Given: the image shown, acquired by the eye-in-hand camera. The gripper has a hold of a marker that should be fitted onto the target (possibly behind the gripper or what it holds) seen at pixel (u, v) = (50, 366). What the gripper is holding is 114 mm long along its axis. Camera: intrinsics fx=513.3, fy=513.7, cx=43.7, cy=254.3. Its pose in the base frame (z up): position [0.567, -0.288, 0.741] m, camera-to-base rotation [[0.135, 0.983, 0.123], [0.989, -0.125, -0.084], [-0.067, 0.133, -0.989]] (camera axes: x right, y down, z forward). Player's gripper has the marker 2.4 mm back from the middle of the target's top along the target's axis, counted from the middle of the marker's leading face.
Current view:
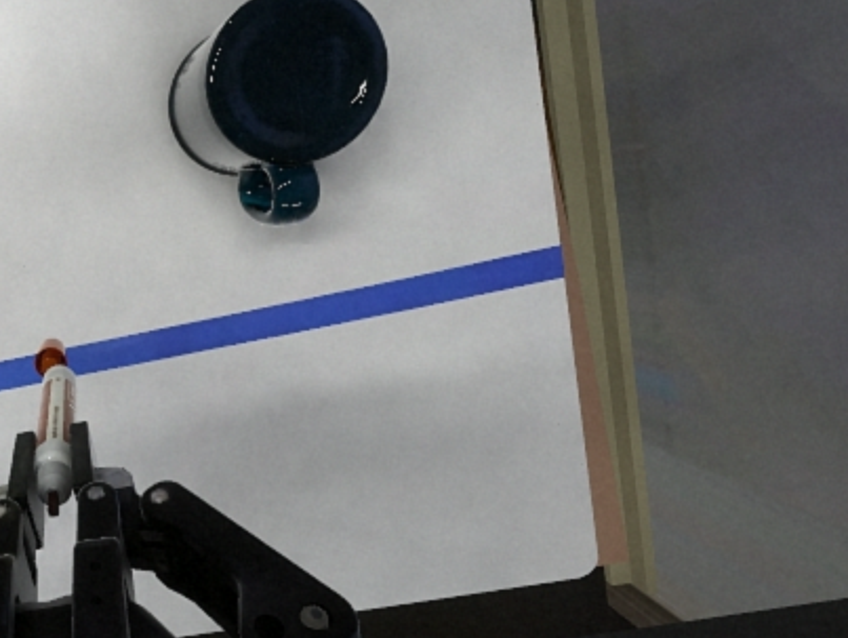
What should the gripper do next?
Move the marker 6.0 mm to the left and 6.0 mm toward the viewer. Then slide it straight on.
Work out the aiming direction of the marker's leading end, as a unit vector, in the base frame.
[0.00, -0.02, -1.00]
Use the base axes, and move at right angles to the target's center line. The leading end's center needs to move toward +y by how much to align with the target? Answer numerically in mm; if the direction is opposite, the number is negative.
-4.3
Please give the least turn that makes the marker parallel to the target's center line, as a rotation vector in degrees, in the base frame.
[1, 0, 0]
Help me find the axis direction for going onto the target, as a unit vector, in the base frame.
[0.00, 0.00, -1.00]
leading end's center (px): (59, 380)
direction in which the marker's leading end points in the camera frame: [0.05, -0.13, 0.99]
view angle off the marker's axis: 21.2 deg
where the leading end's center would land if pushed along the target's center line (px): (59, 379)
